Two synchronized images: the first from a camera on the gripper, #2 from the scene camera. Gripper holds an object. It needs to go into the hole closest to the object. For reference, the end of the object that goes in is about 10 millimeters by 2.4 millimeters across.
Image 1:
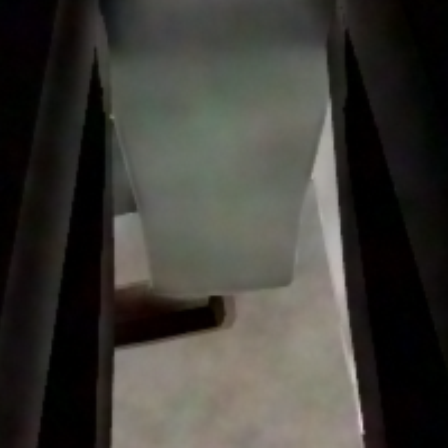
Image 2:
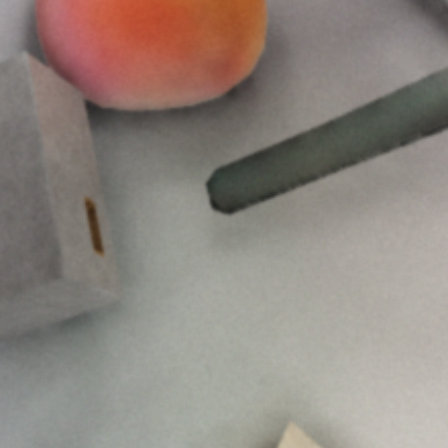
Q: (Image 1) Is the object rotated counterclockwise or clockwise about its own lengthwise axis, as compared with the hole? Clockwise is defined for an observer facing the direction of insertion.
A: Clockwise
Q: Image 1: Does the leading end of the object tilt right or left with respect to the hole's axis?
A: Right
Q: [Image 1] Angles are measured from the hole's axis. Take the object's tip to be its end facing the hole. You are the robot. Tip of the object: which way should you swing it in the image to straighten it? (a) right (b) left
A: b
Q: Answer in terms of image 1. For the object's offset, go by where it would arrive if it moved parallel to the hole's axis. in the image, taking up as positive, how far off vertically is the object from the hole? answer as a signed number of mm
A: -1.7 mm
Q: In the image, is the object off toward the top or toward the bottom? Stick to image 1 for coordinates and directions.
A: Bottom
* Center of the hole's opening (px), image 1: [150, 311]
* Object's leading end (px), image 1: [222, 278]
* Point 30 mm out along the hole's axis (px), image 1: [152, 245]
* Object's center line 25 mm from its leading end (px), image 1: [221, 213]
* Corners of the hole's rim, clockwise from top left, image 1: [74, 297], [218, 269], [227, 325], [81, 354]
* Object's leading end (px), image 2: [210, 196]
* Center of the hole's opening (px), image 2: [94, 226]
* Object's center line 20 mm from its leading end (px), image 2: [305, 156]
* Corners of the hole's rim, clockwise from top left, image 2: [84, 199], [94, 204], [103, 253], [94, 249]
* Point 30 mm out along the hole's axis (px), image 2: [220, 175]
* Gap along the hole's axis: 27.7 mm
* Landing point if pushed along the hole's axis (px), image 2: [91, 243]
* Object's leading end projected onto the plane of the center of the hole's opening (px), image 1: [213, 335]
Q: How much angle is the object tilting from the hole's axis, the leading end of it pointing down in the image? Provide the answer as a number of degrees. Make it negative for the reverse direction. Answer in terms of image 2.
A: +1
